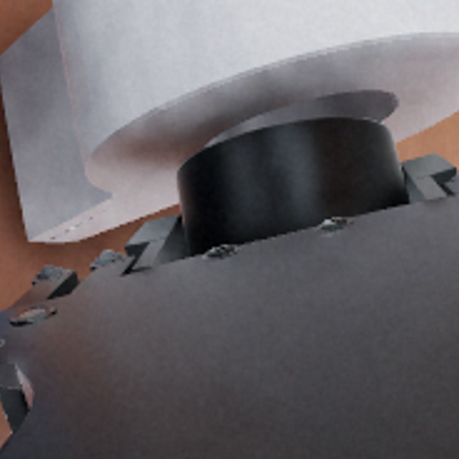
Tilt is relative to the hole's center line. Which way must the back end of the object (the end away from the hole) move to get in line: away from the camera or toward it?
Away from the camera

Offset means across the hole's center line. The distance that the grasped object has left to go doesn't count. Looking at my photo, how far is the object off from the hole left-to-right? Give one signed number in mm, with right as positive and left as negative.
-4.8 mm

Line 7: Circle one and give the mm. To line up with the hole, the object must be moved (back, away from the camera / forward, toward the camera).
Back, away from the camera, 13.9 mm

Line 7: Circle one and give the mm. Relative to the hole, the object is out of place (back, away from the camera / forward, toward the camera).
Forward, toward the camera, 13.9 mm

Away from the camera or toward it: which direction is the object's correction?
Away from the camera.

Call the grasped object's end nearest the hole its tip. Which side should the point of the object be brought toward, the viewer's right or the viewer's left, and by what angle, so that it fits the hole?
The viewer's left, 4°

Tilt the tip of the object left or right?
Left

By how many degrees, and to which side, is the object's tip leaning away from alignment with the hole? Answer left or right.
4 degrees, right
